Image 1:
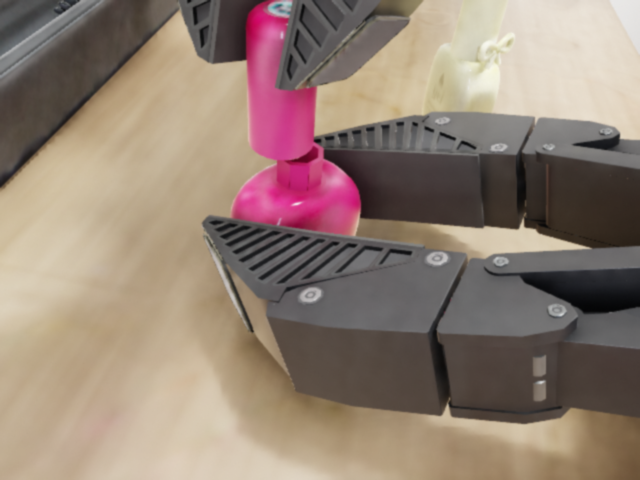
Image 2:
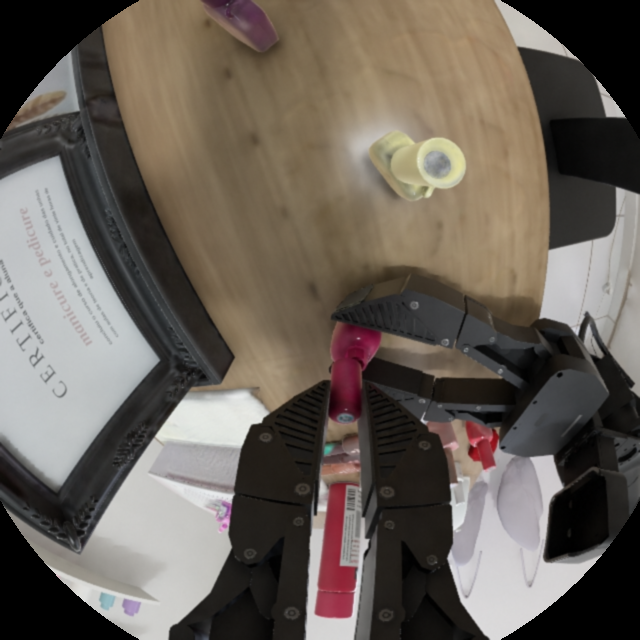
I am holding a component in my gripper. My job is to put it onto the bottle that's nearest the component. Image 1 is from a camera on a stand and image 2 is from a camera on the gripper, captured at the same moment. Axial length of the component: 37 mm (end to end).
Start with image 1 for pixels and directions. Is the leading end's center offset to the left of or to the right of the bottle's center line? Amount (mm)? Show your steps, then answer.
Leading end at [281, 142], bottle at [300, 151]
Gap along the axis ≈ 1.6 mm
Pushed straight on, it lands at [281, 147]
Its miss has a component of 19.9 px left
Scale that way ≈ 3.6 px/mm
Offset = 19.9 / 3.6 = 5.5 mm
=> Left, 5.5 mm

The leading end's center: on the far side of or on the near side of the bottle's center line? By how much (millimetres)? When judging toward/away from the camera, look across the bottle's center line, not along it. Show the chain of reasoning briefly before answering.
Image 1: leading end at [281, 142], bottle at [300, 151]
Image 2: leading end at [346, 367], bottle at [355, 365]
Let g be the gap along the axis, d the offset away from image 1's camera, and s the offset to the right in image 1
s ≈ -5.5 mm
In image 1 it looks 2.3 mm out along the axis: 0.82 g + 0.57 d + 0.01 s = 2.3
In image 2 it looks 1.6 mm out along the axis: 0.69 g - 0.66 d - 0.3 s = 1.6
Solving: g = 1.6 mm, d = 1.8 mm
=> Far side, 1.8 mm

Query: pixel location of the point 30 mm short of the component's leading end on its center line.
[283, 36]

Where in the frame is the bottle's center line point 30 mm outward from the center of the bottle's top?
[306, 46]

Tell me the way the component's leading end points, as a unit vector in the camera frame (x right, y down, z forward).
[-0.07, 0.70, 0.71]

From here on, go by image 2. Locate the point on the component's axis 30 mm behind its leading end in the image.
[344, 408]

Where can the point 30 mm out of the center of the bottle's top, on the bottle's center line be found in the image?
[355, 404]

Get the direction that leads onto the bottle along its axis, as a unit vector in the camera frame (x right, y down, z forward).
[0.11, -0.55, 0.83]

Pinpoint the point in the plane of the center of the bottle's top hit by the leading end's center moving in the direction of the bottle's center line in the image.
[346, 366]

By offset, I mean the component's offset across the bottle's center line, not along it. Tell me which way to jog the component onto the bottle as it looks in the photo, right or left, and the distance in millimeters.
Right, 5.8 millimeters
